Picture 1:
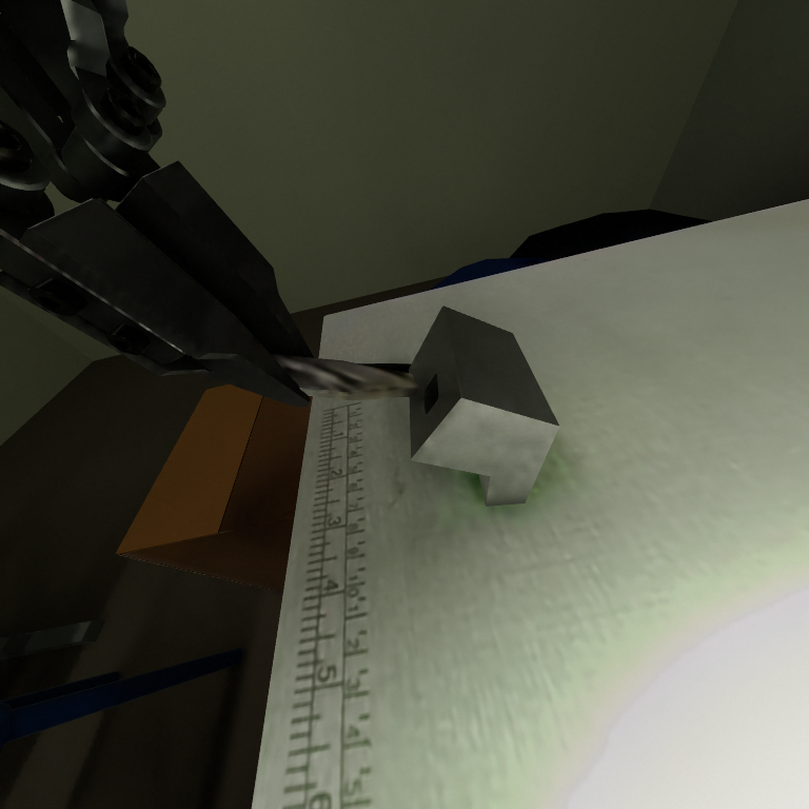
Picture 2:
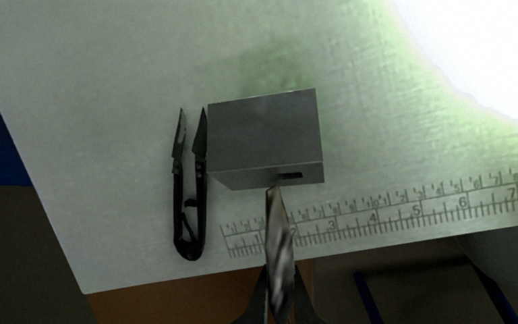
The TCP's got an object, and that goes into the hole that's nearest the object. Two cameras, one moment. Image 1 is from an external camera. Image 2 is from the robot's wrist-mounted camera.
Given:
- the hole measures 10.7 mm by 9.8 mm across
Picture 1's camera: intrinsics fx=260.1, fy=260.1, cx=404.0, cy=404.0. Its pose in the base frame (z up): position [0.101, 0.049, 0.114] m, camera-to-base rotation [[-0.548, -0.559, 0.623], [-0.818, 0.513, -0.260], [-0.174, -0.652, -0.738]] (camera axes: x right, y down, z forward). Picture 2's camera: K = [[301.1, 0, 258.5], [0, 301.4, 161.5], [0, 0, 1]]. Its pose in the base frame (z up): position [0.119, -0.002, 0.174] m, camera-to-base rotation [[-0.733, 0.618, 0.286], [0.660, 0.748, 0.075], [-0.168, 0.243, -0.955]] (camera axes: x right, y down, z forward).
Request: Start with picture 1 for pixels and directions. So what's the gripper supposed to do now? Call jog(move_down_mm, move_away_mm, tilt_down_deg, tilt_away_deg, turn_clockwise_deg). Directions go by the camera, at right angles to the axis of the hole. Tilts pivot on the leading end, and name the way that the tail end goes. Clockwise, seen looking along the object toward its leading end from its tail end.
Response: jog(0.4, -9.6, -8, -11, -17)
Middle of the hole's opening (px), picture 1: (431, 394)
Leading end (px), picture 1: (418, 389)
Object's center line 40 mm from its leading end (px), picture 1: (300, 373)
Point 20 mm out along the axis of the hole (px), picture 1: (369, 376)
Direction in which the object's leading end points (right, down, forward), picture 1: [0.99, 0.13, 0.08]
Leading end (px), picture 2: (274, 183)
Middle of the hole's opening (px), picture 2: (289, 175)
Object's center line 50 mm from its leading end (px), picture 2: (279, 301)
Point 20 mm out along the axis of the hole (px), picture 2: (292, 224)
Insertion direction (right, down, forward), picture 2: [-0.03, -0.95, 0.32]
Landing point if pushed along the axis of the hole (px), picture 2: (274, 181)
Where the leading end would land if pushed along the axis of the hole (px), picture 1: (421, 390)
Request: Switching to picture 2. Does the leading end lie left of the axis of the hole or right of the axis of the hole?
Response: Left
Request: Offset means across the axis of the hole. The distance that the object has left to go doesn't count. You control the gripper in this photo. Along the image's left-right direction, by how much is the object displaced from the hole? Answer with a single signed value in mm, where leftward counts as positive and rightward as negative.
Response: +6.5 mm
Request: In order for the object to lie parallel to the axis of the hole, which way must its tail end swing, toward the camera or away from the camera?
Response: Toward
